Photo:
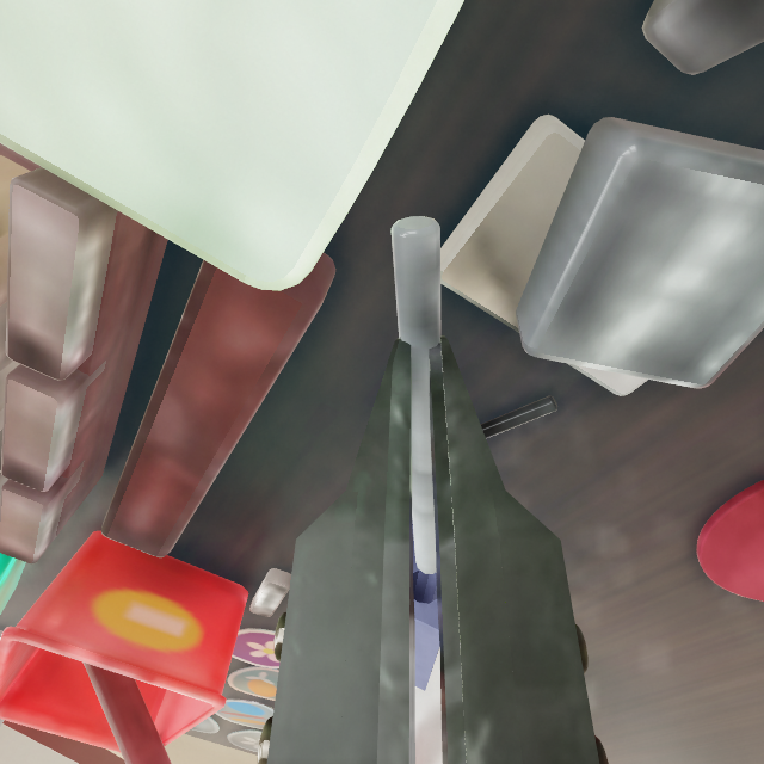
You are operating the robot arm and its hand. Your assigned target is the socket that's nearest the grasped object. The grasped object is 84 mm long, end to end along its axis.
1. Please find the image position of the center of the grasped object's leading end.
(429, 563)
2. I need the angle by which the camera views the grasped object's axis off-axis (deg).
30 degrees
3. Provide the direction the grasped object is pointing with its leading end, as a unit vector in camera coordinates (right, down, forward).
[0.09, 0.78, 0.62]
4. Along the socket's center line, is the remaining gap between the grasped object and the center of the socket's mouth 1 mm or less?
No
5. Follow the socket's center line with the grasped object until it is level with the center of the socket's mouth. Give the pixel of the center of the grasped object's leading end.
(422, 592)
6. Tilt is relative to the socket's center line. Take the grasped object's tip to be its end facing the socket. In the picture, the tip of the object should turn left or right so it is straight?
left
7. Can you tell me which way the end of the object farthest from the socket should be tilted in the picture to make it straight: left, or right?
Right
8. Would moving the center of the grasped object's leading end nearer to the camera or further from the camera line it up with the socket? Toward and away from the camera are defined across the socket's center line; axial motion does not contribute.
Further
